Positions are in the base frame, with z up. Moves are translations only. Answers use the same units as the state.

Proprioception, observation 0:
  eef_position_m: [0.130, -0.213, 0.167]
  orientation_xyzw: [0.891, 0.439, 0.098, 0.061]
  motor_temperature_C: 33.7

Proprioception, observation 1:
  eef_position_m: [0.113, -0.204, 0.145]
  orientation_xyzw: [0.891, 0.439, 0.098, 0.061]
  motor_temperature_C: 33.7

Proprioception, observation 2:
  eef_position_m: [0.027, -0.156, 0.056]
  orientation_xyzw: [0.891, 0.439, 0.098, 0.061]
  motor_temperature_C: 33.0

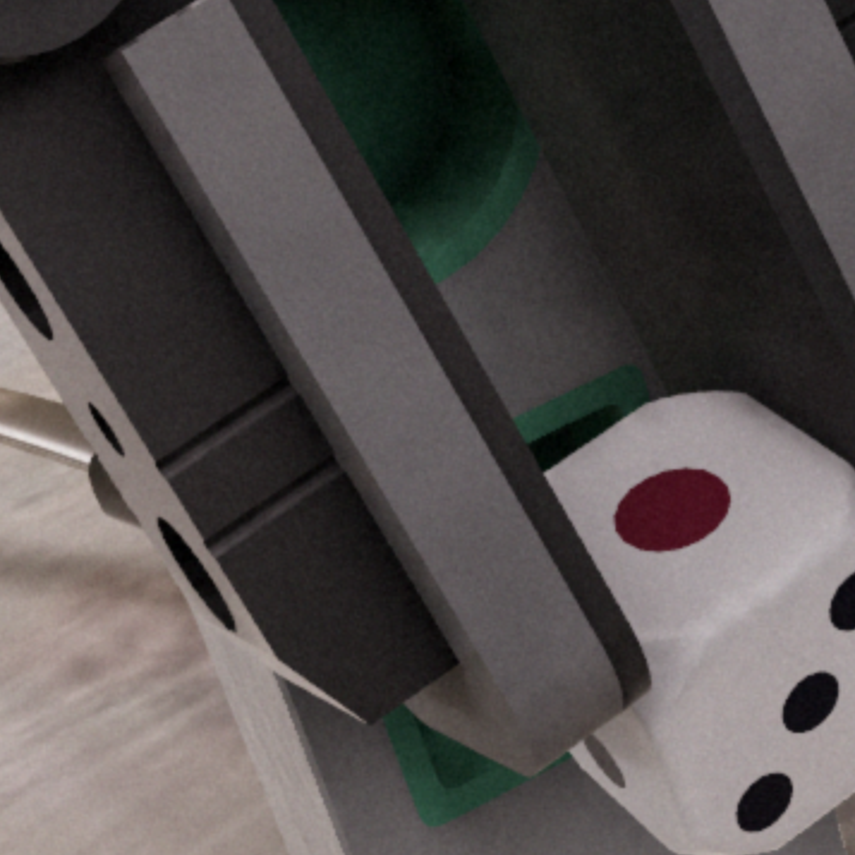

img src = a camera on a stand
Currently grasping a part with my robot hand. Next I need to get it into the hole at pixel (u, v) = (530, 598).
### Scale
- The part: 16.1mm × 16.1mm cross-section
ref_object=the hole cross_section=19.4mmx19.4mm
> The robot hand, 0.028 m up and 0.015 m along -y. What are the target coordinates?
[0.027, -0.171, 0.084]

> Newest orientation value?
[0.891, 0.439, 0.098, 0.061]
